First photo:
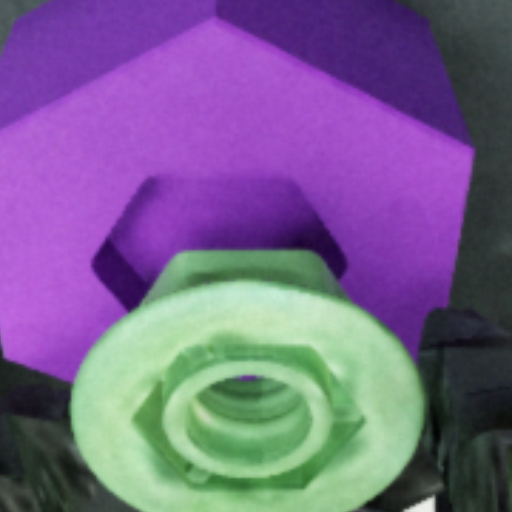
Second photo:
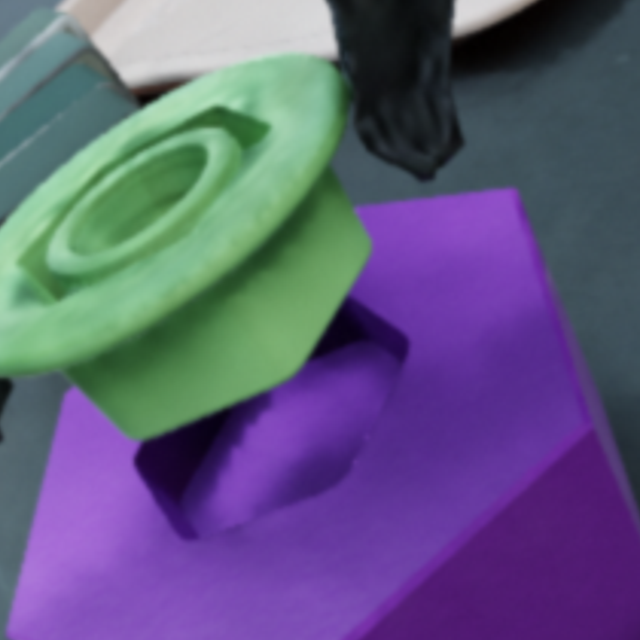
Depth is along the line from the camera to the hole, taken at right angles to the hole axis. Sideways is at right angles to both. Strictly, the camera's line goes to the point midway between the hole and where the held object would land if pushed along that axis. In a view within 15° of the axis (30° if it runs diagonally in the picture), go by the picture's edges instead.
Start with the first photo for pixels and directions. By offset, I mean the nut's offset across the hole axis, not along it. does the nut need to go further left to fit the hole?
yes

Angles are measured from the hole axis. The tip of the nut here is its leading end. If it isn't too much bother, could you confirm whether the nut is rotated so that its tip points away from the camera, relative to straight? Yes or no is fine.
Yes

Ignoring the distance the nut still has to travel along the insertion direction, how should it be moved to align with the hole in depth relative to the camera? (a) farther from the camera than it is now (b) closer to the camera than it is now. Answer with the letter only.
b

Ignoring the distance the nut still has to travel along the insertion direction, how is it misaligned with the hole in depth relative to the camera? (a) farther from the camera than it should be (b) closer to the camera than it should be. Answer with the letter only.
a

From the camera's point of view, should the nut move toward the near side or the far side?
Toward the near side.
